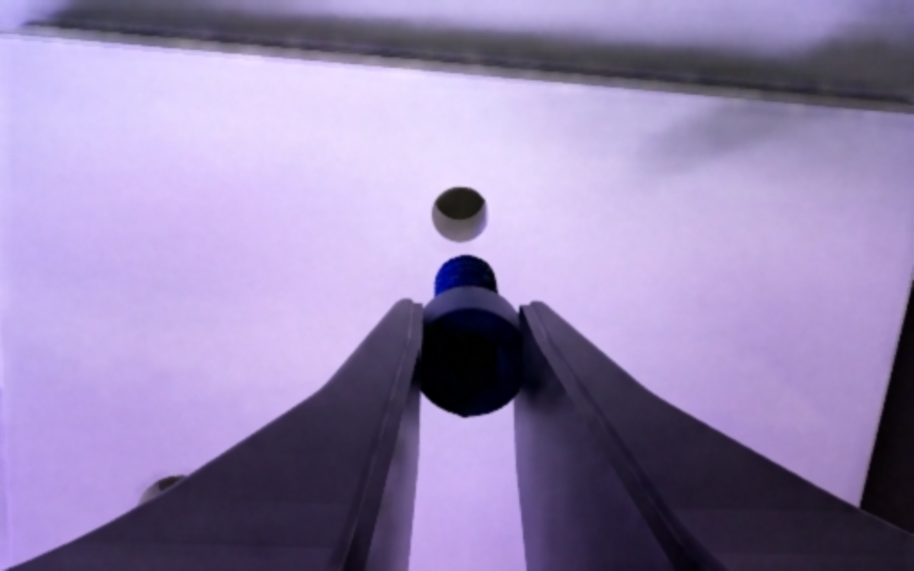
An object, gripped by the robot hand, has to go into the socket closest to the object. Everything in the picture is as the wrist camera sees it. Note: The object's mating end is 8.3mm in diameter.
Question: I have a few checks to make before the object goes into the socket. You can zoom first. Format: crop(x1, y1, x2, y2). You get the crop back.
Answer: crop(310, 90, 600, 380)
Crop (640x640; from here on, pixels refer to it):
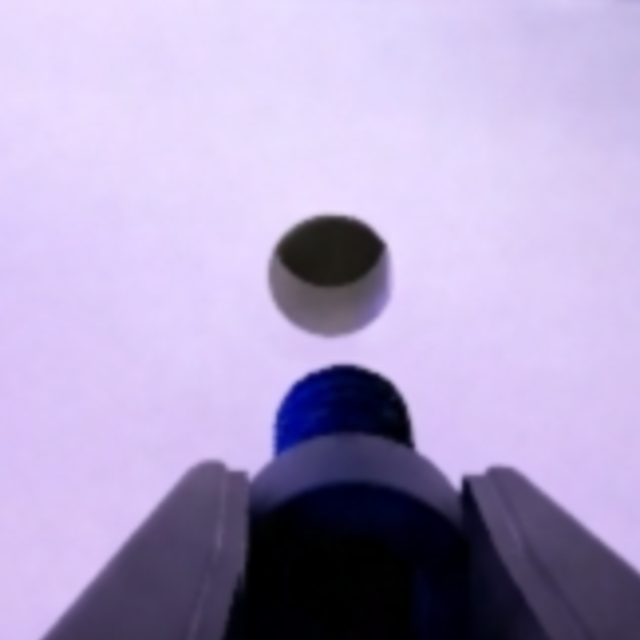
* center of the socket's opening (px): (332, 275)
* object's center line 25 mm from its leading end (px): (347, 583)
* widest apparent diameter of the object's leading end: 138 px
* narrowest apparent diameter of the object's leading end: 128 px
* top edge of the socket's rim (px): (332, 214)
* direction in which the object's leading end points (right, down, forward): [0.00, -0.32, 0.95]
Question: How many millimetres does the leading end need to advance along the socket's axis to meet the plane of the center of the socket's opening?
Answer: Can't tell exactly when looking along the axis: probably 26 to 44 mm. A side view would help.
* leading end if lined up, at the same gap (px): (339, 401)
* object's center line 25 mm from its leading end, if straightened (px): (352, 581)
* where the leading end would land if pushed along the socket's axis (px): (335, 297)
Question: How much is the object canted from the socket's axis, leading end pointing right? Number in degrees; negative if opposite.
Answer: 0.5
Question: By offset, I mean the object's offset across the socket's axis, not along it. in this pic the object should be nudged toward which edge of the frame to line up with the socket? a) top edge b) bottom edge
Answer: a
